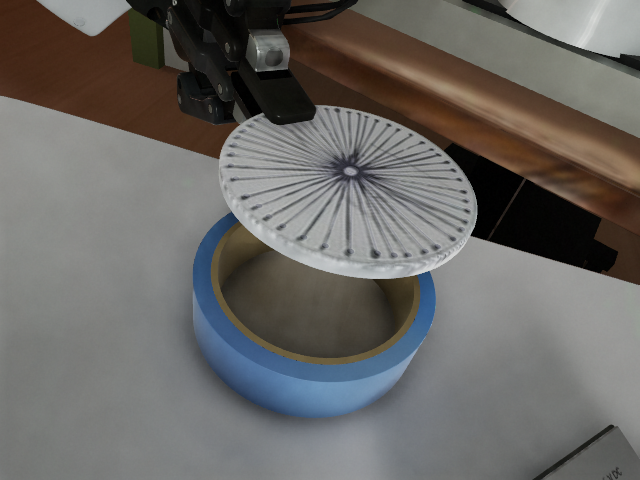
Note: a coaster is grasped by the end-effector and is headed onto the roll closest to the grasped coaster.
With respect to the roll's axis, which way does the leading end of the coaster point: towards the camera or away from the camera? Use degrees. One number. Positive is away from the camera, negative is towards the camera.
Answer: -1
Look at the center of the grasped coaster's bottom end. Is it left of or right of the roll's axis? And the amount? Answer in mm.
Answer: Right, 2.0 mm
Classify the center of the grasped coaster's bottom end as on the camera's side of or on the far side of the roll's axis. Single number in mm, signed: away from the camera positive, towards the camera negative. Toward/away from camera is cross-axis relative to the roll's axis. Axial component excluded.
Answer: 29.2
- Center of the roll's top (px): [318, 271]
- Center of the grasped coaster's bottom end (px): [347, 185]
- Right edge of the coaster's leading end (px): [469, 219]
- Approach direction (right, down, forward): [-0.18, 0.70, 0.69]
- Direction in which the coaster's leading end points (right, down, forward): [-0.19, 0.71, 0.68]
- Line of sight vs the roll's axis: 43°
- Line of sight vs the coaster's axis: 54°
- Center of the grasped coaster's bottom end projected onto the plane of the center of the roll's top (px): [336, 225]
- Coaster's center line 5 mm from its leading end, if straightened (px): [350, 175]
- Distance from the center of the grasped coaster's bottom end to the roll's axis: 29.3 mm
